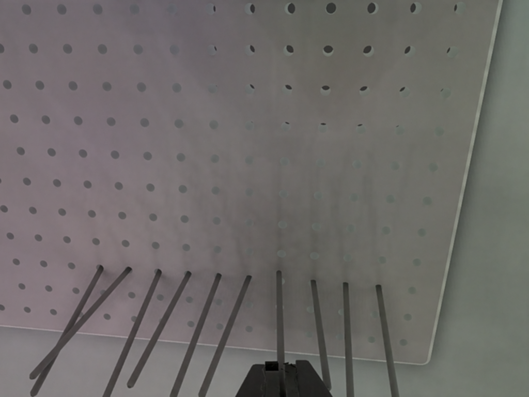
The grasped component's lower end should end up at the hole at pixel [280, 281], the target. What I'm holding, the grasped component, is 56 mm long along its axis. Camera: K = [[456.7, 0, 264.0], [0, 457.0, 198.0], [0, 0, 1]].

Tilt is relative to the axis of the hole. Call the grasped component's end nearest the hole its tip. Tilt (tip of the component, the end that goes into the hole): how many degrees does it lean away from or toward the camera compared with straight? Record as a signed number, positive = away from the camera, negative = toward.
6°

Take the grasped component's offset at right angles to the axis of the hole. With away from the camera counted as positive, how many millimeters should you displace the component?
4 mm

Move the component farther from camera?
Yes

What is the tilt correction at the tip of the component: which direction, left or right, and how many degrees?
Right, 6°

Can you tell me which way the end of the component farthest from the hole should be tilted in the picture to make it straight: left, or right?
Left

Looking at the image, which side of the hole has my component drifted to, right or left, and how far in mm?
Left, 1 mm

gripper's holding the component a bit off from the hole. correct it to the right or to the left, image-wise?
to the right

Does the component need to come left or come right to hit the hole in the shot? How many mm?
Right, 1 mm
